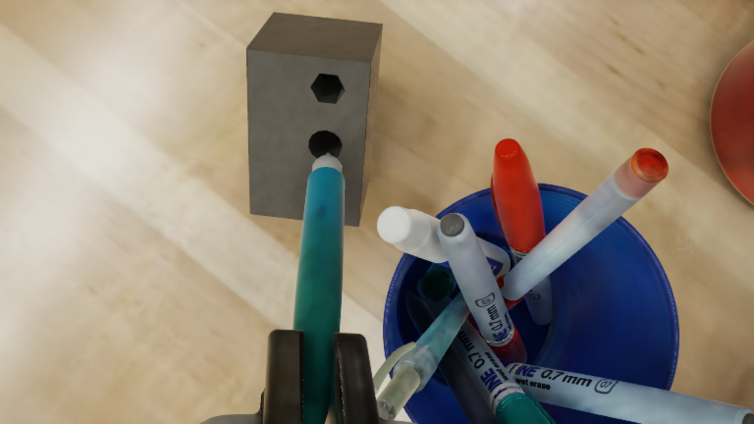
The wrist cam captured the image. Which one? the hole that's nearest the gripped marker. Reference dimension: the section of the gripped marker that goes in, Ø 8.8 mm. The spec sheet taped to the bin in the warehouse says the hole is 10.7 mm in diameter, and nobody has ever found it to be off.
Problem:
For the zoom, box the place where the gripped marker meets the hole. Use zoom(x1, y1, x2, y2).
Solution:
zoom(280, 110, 410, 240)
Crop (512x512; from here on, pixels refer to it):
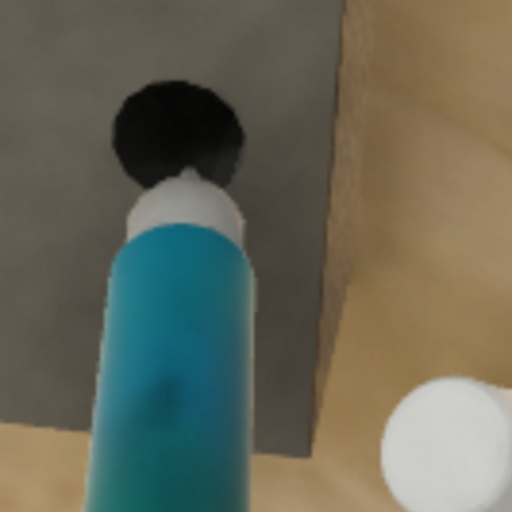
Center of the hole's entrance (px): [178, 141]
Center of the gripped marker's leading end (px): [190, 171]
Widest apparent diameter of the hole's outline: 135 px
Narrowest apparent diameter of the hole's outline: 116 px
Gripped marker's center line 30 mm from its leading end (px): [174, 409]
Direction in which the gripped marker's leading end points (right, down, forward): [-0.02, -0.61, 0.79]
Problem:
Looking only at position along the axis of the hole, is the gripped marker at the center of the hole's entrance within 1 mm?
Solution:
No
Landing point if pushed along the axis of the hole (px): [200, 141]
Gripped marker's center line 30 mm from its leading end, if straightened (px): [121, 374]
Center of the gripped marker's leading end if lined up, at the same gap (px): [168, 171]
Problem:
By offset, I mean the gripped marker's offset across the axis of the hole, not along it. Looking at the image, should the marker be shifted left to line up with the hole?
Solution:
Yes
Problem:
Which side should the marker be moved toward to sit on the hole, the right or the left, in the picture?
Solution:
left
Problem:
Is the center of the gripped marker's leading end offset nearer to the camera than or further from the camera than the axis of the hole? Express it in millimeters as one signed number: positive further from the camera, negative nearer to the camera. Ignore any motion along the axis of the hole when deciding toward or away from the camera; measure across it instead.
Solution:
-0.6
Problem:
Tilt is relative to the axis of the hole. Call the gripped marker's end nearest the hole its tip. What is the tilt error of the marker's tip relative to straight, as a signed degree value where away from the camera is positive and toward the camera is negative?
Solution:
-3°
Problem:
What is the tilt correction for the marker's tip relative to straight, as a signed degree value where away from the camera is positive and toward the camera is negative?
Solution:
+3°
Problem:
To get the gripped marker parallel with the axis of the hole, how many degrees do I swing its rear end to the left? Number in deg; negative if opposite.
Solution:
8
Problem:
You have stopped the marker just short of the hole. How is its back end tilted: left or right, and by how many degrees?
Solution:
Right, 8°
